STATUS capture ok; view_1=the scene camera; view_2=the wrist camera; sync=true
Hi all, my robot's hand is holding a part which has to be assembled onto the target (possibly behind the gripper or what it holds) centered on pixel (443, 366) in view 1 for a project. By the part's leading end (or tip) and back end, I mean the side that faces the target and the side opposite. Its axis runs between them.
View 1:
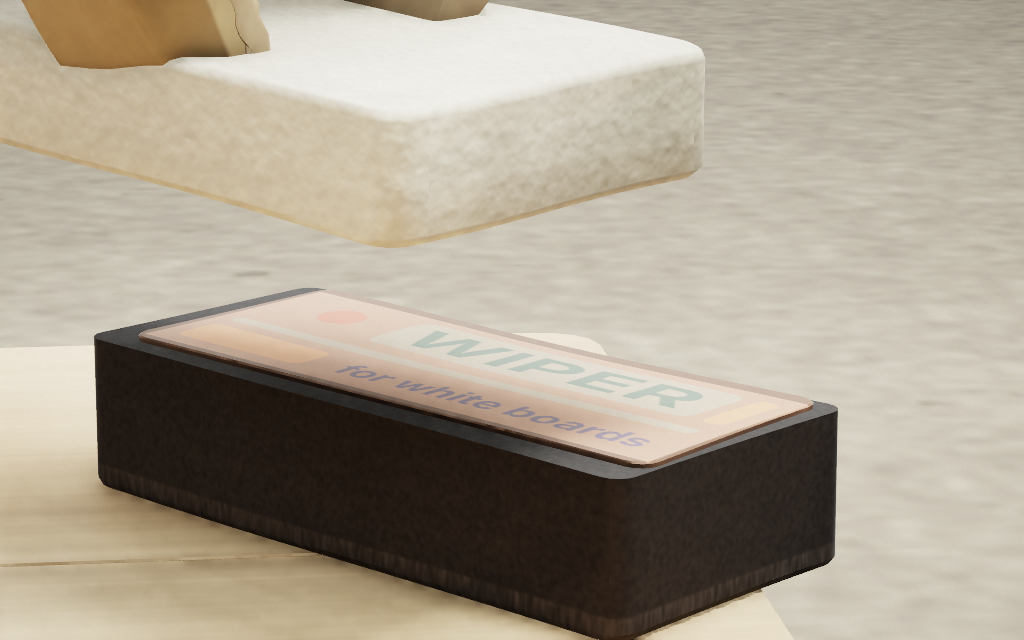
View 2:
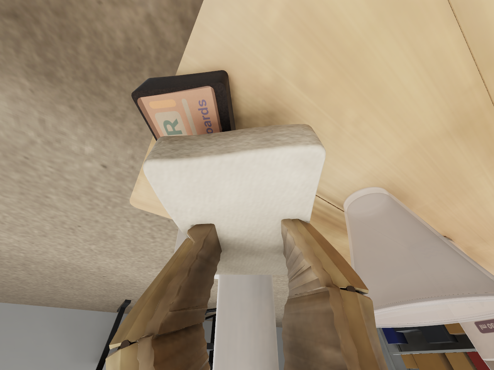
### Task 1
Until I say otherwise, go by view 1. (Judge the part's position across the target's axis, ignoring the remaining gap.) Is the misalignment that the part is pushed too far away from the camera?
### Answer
No
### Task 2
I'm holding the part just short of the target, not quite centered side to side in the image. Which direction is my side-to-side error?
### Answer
Leftward.
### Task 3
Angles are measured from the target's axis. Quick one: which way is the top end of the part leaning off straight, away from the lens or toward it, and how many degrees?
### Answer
Toward the lens, 3°
